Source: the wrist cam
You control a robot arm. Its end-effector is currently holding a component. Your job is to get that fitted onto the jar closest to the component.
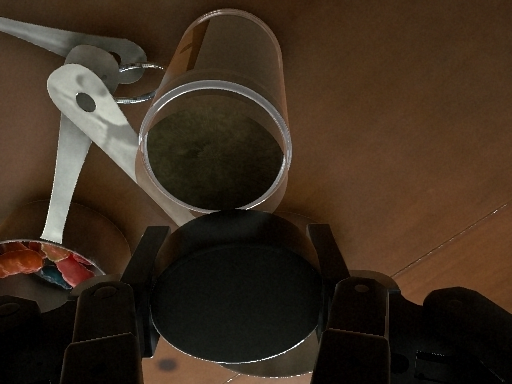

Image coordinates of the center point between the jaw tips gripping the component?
(238, 251)

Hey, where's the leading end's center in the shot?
(237, 274)

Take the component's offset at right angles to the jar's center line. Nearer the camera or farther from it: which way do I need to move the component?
Nearer the camera.

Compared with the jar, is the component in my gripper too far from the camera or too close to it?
It's too far from the camera.

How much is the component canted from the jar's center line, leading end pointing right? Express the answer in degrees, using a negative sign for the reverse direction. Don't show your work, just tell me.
-4

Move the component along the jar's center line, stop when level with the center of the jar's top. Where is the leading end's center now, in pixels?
(240, 225)

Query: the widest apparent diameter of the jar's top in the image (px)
135

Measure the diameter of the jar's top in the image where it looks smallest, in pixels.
114

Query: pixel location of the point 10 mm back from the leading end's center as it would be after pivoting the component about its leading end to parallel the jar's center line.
(235, 302)

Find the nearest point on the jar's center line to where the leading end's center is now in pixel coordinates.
(207, 201)

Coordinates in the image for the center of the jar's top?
(214, 157)

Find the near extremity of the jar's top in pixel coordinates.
(219, 95)

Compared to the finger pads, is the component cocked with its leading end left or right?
left

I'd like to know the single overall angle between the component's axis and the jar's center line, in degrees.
5
